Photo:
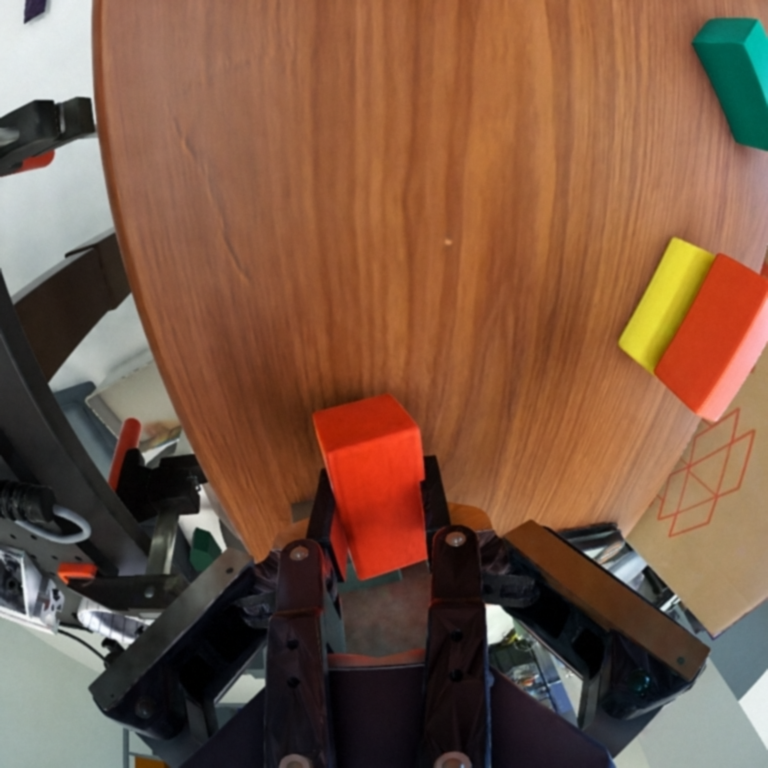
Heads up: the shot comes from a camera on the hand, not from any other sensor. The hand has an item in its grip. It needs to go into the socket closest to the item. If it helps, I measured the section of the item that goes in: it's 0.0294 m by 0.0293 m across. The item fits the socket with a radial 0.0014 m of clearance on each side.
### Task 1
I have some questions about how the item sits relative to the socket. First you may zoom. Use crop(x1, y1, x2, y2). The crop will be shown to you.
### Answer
crop(260, 360, 580, 680)
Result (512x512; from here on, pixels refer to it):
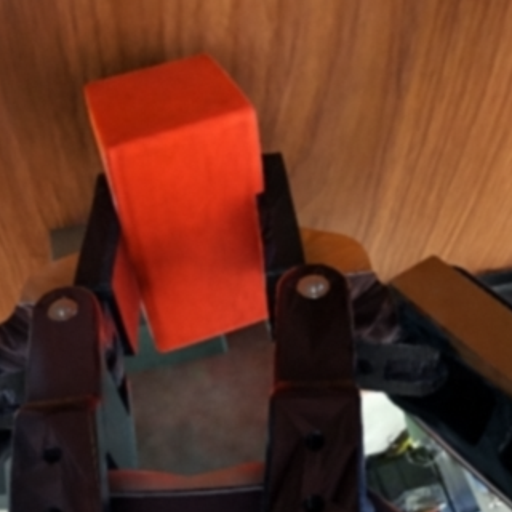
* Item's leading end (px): (199, 297)
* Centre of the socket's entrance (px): (155, 312)
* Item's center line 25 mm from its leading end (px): (186, 225)
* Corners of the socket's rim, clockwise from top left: (91, 274), (203, 252), (229, 352), (103, 377)
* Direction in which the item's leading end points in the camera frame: [0.12, 0.91, 0.40]
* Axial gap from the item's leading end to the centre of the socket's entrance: 7.4 mm
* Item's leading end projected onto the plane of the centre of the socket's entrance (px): (202, 310)

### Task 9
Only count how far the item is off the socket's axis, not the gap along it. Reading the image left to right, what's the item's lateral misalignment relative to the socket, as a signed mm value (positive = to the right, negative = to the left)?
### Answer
+11.9 mm

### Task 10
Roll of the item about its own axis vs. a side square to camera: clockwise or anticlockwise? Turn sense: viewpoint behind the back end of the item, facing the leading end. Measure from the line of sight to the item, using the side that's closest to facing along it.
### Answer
Anticlockwise

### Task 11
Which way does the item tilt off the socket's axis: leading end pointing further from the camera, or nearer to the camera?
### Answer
Nearer

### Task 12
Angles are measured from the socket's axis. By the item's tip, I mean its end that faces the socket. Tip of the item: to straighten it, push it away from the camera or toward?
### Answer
Away

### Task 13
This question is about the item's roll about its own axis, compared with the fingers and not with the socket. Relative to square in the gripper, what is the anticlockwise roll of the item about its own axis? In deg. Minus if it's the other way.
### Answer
17

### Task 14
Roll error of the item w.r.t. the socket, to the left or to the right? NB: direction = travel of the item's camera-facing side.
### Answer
Right

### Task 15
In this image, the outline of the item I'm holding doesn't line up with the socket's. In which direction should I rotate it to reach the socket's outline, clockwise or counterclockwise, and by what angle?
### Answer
Clockwise, 8°.
